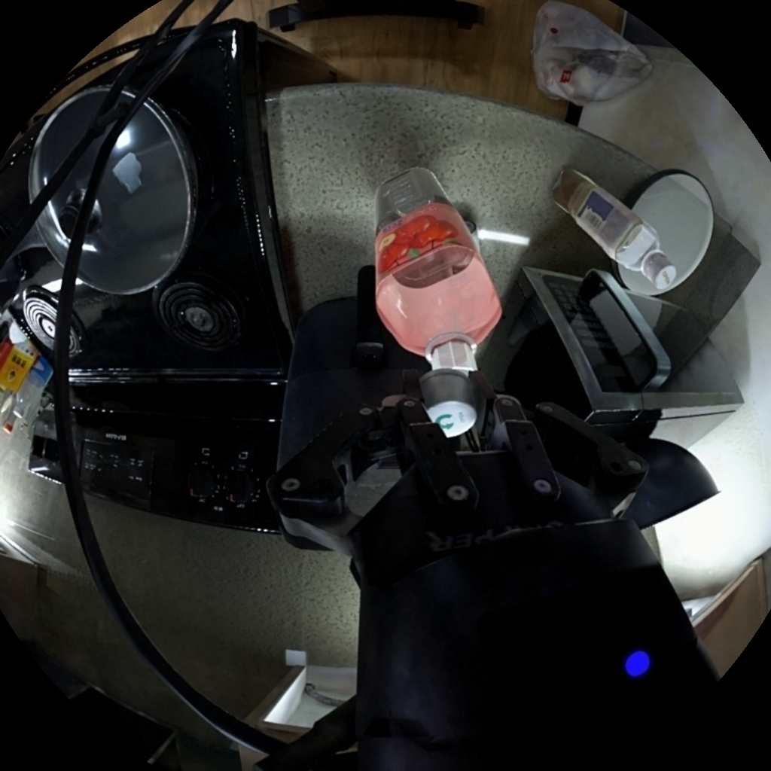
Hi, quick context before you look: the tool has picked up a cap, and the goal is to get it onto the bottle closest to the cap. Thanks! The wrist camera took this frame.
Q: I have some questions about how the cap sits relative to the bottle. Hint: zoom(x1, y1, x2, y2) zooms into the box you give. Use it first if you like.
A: zoom(370, 340, 490, 460)
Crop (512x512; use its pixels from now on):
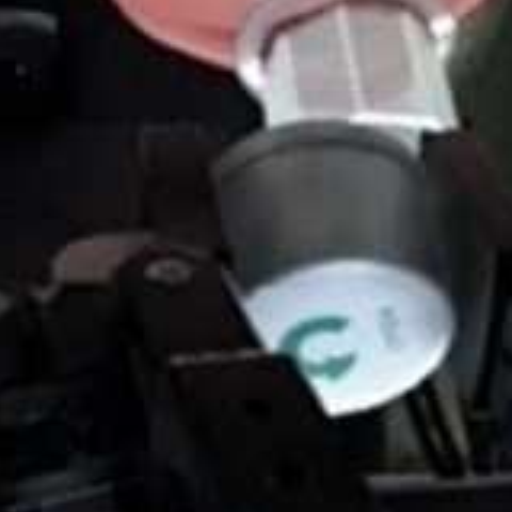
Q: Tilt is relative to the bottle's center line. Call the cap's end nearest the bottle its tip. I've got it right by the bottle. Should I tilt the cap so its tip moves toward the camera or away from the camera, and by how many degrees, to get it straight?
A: Tip toward the camera, 9.5°
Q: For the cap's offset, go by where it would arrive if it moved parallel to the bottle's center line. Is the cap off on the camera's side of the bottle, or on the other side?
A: the camera's side
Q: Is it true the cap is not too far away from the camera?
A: Yes
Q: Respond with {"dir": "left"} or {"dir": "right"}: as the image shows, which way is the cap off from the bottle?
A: {"dir": "left"}
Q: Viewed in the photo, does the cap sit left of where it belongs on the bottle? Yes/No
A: Yes
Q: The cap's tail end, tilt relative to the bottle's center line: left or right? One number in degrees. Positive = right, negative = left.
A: 1.4
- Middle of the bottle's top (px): (370, 173)
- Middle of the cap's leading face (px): (311, 205)
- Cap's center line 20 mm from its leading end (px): (332, 324)
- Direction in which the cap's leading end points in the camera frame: [0.00, -0.71, 0.71]
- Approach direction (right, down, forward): [-0.02, -0.81, 0.58]
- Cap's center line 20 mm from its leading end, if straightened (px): (331, 339)
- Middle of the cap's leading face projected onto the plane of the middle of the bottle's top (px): (305, 169)
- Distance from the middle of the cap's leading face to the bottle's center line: 9.3 mm
